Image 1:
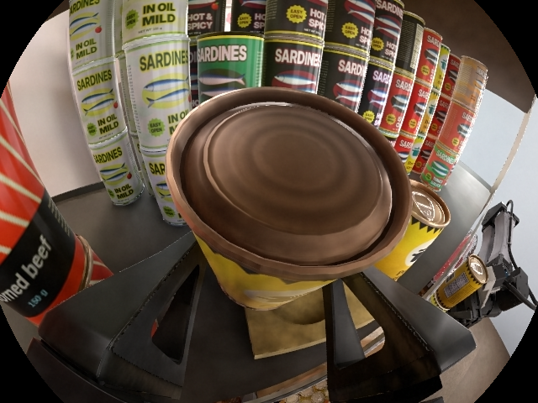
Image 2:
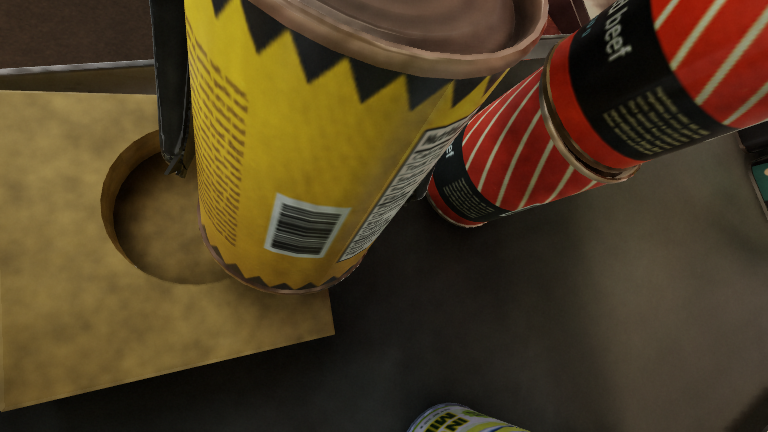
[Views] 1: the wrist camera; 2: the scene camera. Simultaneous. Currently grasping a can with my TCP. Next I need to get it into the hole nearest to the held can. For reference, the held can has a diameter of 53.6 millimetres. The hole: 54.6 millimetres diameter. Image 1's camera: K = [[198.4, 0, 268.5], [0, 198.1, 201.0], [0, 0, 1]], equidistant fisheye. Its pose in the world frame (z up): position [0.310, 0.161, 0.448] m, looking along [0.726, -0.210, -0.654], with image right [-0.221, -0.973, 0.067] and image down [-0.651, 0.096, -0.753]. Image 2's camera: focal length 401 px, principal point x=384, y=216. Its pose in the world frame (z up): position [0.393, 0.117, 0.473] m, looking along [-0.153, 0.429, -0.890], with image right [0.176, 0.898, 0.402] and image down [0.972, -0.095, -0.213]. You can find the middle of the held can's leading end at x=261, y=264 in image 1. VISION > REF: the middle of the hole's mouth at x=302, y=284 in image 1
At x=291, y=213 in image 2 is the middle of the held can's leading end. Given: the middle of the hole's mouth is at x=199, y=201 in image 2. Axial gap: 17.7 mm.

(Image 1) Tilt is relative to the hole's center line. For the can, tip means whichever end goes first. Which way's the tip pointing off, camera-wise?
Away from the camera.

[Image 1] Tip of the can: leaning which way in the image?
Left
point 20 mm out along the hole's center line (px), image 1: x=309, y=269
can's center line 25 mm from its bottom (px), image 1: x=266, y=249
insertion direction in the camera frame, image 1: [-0.07, 0.75, 0.65]
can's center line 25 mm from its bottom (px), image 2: x=305, y=169
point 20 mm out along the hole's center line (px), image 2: x=199, y=184
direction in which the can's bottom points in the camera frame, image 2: [-0.34, 0.46, 0.82]
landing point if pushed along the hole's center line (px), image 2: x=281, y=224
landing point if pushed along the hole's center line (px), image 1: x=260, y=277

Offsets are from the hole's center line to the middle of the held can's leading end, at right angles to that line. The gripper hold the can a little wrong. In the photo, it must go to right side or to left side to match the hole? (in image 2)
Left side

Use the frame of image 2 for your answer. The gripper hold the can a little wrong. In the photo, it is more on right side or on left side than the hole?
Right side
